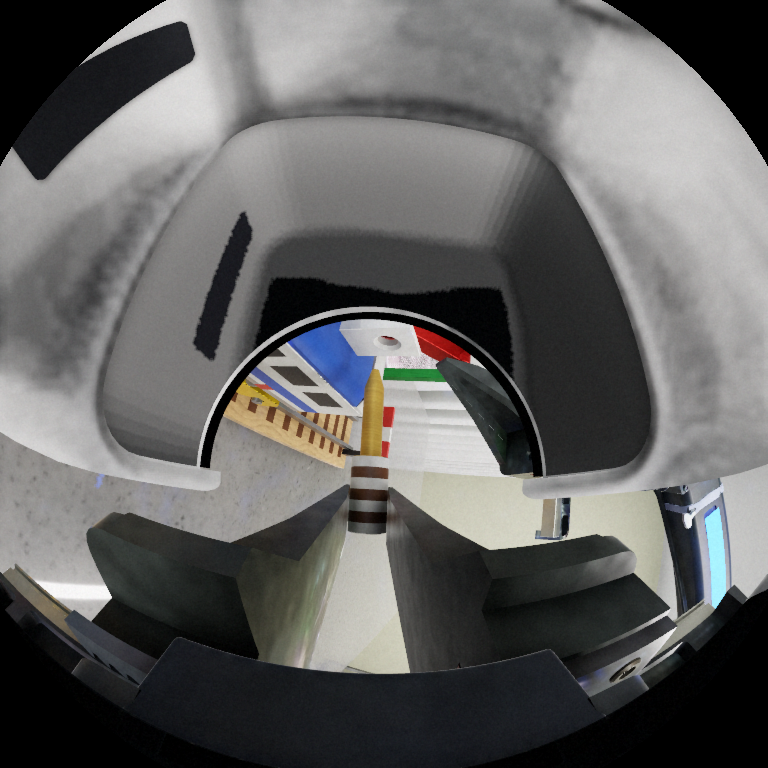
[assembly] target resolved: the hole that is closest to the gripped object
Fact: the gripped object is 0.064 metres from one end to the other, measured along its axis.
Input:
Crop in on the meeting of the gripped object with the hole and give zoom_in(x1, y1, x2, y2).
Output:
zoom_in(300, 310, 460, 470)
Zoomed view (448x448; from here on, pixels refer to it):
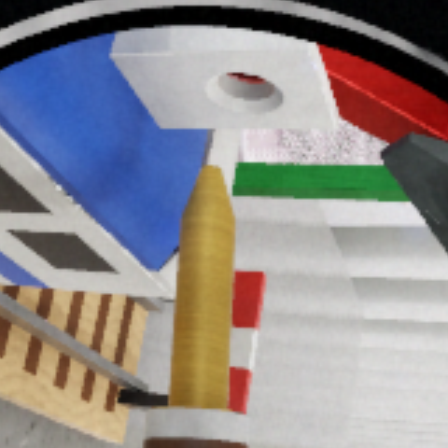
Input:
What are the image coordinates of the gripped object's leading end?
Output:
(211, 170)
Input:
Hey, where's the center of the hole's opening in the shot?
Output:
(245, 93)
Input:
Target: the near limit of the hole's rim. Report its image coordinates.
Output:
(249, 75)
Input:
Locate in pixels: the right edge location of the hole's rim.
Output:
(279, 100)
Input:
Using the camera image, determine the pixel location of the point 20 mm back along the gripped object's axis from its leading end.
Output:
(203, 302)
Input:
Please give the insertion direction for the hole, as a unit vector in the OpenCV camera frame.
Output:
[0.17, -0.91, 0.37]
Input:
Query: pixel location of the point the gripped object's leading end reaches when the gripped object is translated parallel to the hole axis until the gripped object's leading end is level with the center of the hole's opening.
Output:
(224, 107)
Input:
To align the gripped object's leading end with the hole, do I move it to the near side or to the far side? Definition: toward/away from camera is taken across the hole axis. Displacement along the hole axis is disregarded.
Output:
Near side
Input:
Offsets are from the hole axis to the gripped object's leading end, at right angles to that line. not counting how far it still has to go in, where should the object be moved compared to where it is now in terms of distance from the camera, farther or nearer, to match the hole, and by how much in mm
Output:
nearer, 5.7 mm
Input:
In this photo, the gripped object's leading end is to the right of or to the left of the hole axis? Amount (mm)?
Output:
2.6 mm left
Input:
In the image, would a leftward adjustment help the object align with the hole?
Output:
No
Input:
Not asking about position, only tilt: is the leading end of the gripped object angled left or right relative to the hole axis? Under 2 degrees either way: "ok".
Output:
Left
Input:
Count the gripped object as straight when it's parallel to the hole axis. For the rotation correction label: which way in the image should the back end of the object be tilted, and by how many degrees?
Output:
Left, 8°
